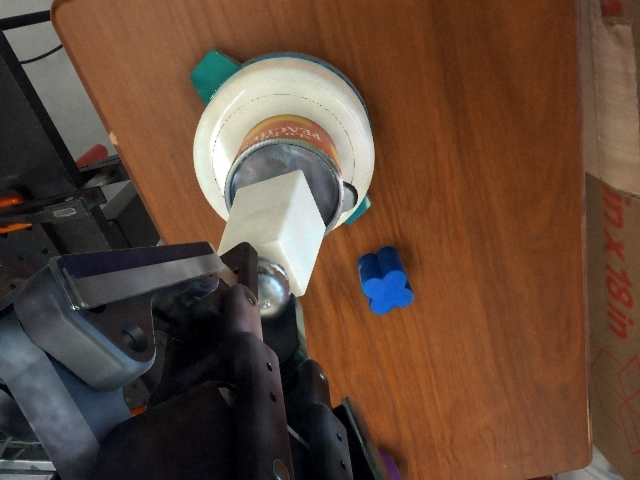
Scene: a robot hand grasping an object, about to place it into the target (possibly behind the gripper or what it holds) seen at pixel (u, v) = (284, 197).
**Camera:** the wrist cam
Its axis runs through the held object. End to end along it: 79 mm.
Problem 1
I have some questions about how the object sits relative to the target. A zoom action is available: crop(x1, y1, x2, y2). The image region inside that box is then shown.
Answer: crop(170, 70, 440, 340)
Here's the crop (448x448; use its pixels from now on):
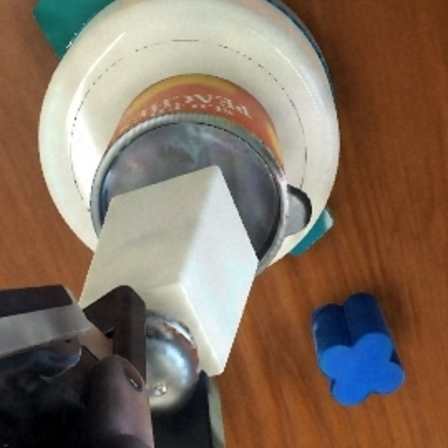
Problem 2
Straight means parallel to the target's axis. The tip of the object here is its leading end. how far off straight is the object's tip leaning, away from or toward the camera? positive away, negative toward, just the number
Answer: -5°
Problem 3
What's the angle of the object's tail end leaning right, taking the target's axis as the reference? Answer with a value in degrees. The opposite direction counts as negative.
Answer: -4
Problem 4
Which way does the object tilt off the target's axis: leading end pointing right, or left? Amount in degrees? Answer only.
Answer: Right, 4°
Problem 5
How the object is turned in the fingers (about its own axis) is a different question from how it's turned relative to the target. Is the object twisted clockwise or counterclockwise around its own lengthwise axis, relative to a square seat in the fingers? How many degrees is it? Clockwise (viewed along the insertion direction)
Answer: Clockwise, 14°
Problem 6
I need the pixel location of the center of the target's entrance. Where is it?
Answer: (190,211)
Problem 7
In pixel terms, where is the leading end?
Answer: (186,229)
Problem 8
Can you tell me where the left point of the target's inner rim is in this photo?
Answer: (100,199)
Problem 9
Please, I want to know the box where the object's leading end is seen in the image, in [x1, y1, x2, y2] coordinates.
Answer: [110, 161, 259, 290]
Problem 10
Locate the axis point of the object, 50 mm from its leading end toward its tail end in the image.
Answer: (158,324)
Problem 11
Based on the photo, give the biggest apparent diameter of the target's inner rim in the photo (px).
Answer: 179 px
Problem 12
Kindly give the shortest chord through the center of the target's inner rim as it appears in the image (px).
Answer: 165 px
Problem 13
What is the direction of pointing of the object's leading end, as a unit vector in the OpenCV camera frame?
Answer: [0.07, -0.53, 0.85]
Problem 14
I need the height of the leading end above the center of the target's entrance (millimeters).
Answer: 15.2 mm
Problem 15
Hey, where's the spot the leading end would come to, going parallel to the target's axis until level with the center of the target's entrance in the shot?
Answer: (189,210)
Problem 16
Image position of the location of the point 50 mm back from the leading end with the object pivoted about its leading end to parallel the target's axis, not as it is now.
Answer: (176,311)
